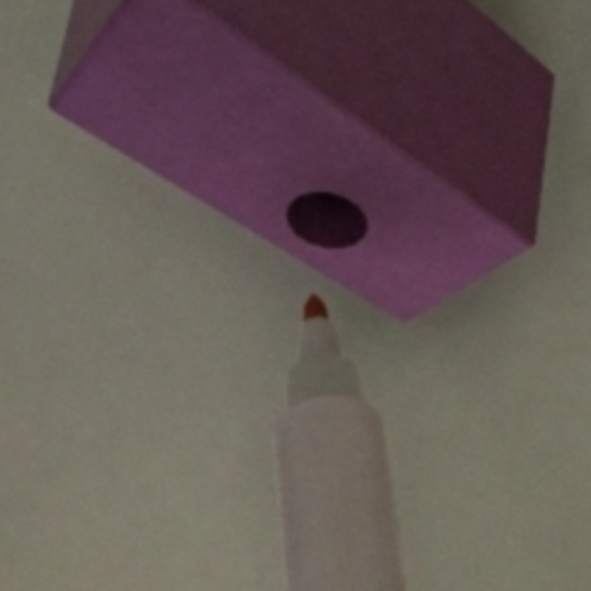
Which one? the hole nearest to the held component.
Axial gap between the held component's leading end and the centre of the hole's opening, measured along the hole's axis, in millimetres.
13 mm
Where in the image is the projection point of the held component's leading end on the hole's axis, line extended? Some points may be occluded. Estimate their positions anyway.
[313, 300]
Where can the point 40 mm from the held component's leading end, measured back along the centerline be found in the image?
[340, 537]
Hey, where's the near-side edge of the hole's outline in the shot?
[331, 192]
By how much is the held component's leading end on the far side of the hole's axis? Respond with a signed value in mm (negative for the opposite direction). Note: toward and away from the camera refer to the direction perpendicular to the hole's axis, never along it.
-1
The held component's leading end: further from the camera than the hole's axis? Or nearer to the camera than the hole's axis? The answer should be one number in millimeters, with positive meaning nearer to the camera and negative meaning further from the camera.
1
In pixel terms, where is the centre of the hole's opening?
[327, 221]
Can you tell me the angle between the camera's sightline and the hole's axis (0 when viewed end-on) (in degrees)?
52.6°
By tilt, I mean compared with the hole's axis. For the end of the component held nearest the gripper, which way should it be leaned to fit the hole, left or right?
left
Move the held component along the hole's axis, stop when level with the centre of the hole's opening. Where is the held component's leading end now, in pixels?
[326, 218]
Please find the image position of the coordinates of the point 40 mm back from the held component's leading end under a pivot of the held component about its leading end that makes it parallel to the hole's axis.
[268, 559]
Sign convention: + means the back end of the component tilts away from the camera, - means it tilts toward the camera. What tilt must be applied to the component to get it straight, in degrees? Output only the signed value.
+11.4
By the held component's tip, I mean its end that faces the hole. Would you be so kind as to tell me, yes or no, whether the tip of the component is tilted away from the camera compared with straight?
Yes
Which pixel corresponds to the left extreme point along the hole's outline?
[285, 212]
